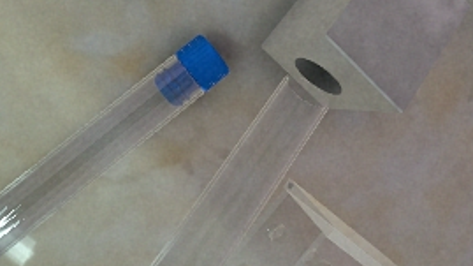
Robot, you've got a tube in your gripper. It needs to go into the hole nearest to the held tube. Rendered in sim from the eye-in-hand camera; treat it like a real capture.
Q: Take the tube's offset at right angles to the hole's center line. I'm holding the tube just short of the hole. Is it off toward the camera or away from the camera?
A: It's off toward the camera.
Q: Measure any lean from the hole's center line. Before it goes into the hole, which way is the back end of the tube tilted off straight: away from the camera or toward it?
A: The back end is tilted 2.8° toward the camera.
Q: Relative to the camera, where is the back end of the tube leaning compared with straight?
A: Toward the camera
